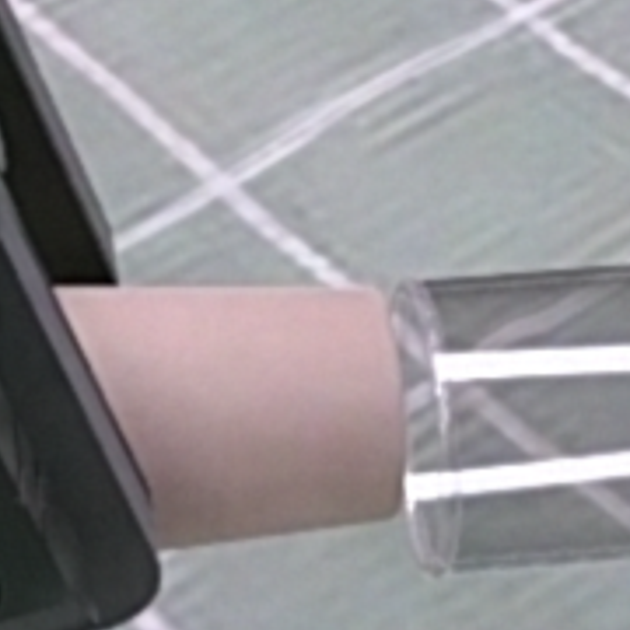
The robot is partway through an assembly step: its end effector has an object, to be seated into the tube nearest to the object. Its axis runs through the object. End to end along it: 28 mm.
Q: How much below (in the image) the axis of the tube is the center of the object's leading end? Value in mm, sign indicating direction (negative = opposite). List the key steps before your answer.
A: Leading end at (389, 403), tube at (412, 429)
Gap along the axis ≈ 0.7 mm
Pushed straight in, it lands at (400, 402)
Its miss has a component of 28.1 px up in the image
Scale that way ≈ 15.25 px/mm
Offset = 28.1 / 15.25 = 1.8 mm
So: -1.8
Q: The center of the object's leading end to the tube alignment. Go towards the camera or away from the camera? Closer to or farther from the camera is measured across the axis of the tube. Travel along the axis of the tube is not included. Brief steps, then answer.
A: Leading end at (389, 403), tube at (412, 429)
Gap along the axis ≈ 0.7 mm
Pushed straight in, it lands at (400, 402)
Its miss has a component of 9.8 px away from the camera
Scale that way ≈ 2.4 px/mm
Offset = 9.8 / 2.4 = 4.1 mm
So: towards
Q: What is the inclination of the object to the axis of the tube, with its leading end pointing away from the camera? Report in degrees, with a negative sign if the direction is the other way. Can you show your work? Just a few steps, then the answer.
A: If it were straight, the object would be seen about 81° from end-on
It's seen about 82° from end-on
Its tail end leans 82 - 81 = 1° away from the camera, so its leading end points towards the camera
So: -1
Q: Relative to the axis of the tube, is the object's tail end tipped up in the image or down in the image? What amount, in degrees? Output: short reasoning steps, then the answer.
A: Leading end at (389, 403)
10 mm back along its center line: (240, 413)
If it were straight, that would be at (240, 415)
The difference has a component of 1.8 px up in the image
At about 15.15 px/mm, that's 1.8 / 15.15 = 0.1 mm
Its tail end leans asin(0.1 / 10) = 1° that way, so its leading end points down in the image
So: up, 1 degree
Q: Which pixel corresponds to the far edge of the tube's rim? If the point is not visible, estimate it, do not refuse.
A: (392, 430)
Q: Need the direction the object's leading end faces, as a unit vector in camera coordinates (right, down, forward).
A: [1.00, -0.06, 0.05]
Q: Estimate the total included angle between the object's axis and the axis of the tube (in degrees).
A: 1 degree
